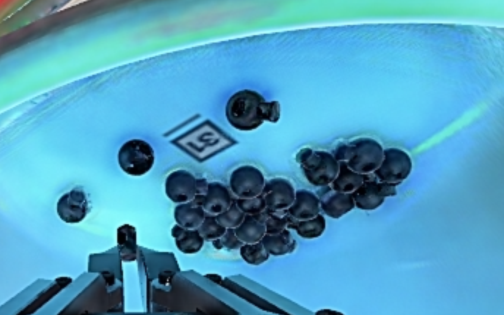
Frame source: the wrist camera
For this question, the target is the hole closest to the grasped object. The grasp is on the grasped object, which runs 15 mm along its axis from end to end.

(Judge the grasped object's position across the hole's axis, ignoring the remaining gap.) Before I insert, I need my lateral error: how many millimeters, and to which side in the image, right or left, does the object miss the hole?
6 mm, left

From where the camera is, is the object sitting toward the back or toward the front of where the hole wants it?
front
